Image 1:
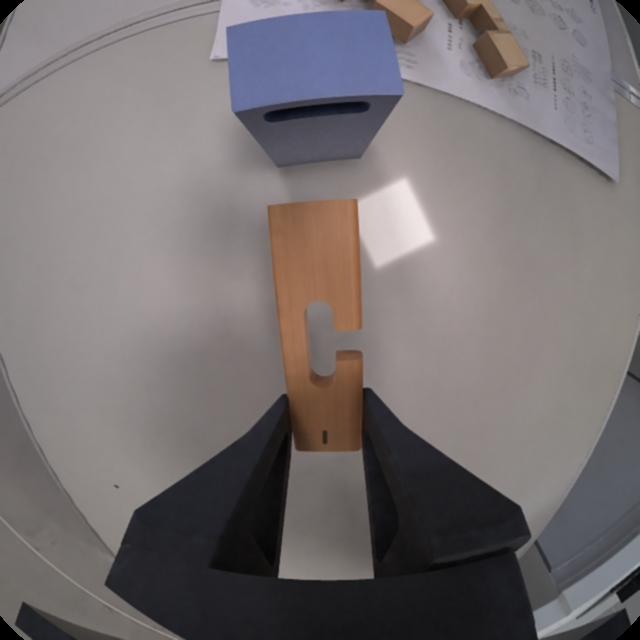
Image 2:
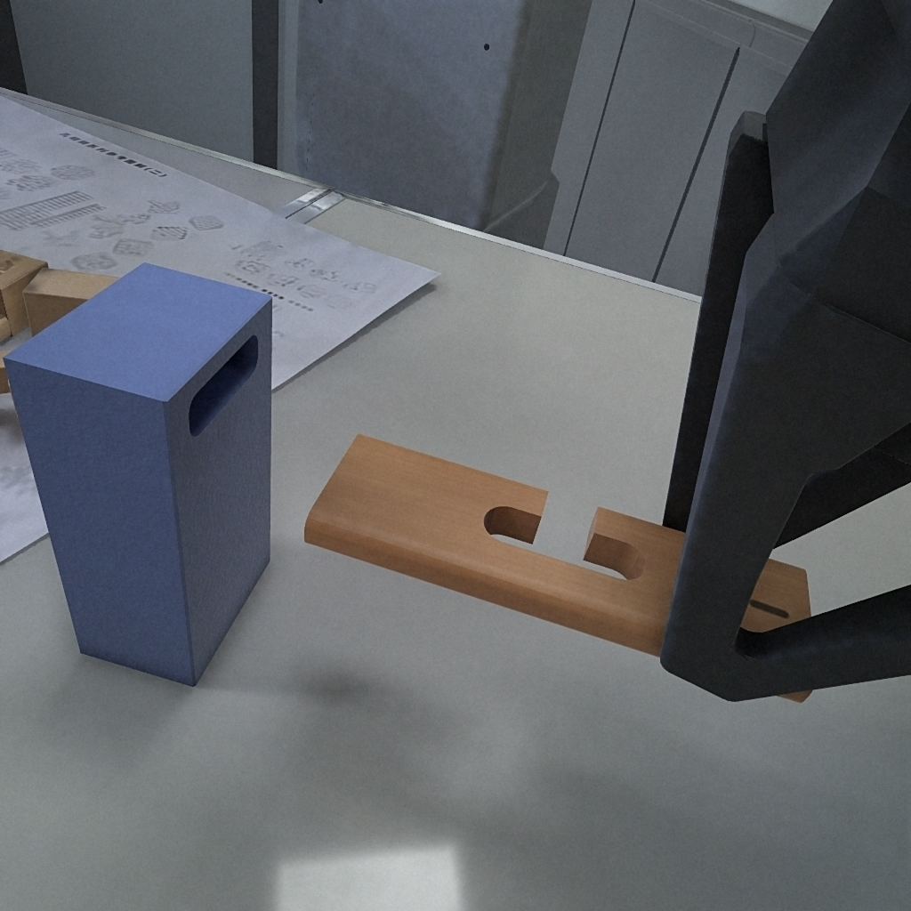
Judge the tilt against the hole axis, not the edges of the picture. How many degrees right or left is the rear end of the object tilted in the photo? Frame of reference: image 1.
3° left.
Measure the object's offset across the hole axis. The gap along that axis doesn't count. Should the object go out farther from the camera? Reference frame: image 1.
No
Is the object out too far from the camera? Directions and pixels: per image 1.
Yes
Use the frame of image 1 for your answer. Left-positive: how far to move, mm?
-4.7 mm
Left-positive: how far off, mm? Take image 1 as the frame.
4.7 mm
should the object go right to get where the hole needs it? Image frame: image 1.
yes
